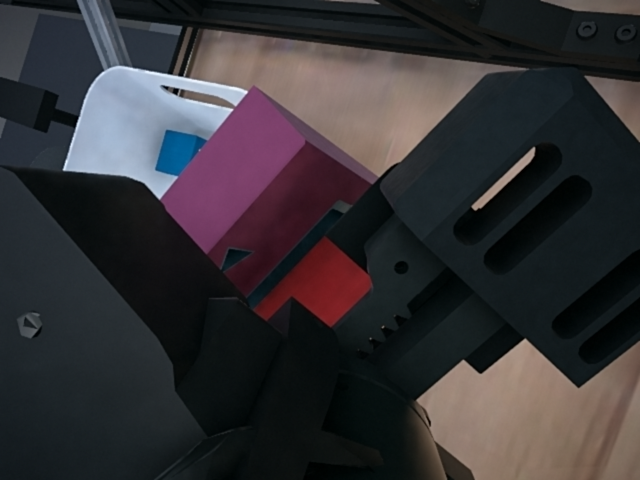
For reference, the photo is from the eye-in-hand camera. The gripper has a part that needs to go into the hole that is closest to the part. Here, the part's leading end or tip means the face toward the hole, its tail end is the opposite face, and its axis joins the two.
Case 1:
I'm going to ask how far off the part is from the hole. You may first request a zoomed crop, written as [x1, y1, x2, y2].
[150, 140, 370, 360]
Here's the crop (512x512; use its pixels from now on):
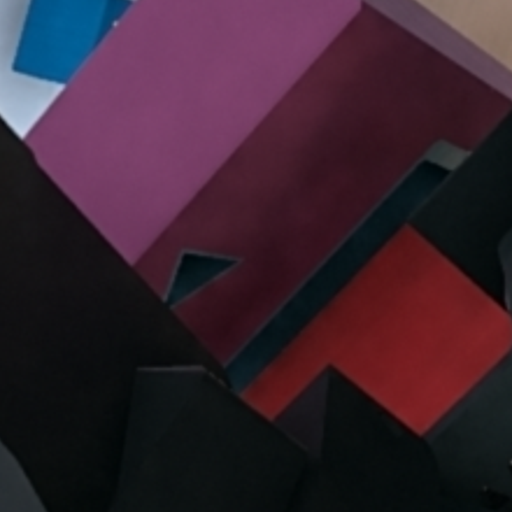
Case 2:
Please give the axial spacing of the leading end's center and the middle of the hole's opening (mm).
0.3 mm
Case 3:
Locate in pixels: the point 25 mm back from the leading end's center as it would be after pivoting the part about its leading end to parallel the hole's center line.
[422, 415]
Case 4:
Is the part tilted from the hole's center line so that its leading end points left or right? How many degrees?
Left, 0.5 degrees
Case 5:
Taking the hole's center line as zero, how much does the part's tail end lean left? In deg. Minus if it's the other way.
-0.5
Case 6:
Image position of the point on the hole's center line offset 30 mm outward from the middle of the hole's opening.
[427, 425]
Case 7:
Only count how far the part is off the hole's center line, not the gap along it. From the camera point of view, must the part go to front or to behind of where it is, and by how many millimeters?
To front, 11.5 mm
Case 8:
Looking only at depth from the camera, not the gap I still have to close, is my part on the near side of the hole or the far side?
It's on the far side.
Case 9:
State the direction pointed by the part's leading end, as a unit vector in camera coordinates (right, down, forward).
[-0.61, -0.70, 0.37]
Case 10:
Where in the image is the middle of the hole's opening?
[322, 292]
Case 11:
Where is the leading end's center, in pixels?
[339, 310]
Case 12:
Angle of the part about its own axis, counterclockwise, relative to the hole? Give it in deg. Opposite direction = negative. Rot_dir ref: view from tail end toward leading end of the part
-0.9
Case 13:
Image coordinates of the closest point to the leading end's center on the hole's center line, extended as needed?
[323, 293]
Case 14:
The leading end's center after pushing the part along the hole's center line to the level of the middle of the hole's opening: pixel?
[338, 309]
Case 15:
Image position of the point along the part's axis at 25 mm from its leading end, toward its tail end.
[423, 414]
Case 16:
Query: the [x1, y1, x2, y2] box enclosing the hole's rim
[185, 158, 460, 409]
